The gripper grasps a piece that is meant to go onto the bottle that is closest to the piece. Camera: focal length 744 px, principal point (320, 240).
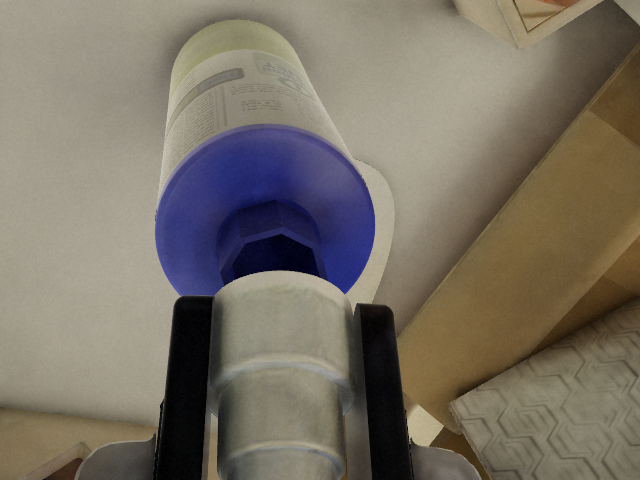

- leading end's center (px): (279, 315)
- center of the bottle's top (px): (274, 276)
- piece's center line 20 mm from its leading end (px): (279, 410)
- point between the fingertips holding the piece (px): (280, 326)
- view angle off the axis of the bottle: 31°
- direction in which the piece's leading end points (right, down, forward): [-0.03, -0.75, 0.66]
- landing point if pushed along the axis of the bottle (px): (272, 278)

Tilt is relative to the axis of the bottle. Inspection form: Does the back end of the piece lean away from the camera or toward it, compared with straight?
The back end leans 20° away from the camera.

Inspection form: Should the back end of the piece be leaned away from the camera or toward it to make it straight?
The back end should be leaned 20° toward the camera.

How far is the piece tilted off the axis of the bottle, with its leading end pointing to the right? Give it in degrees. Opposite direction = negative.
9

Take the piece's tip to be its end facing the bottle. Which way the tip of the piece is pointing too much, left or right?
It points too much to the right.
